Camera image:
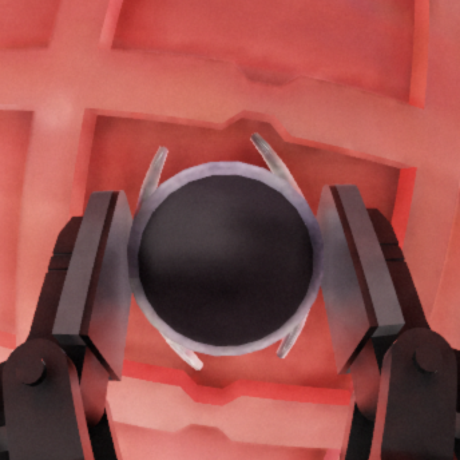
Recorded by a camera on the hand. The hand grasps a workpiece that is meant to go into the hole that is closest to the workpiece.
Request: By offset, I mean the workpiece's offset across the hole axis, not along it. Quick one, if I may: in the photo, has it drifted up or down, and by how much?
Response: Up, 3.7 mm

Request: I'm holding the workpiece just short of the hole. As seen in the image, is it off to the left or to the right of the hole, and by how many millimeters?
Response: To the left, 2.0 mm
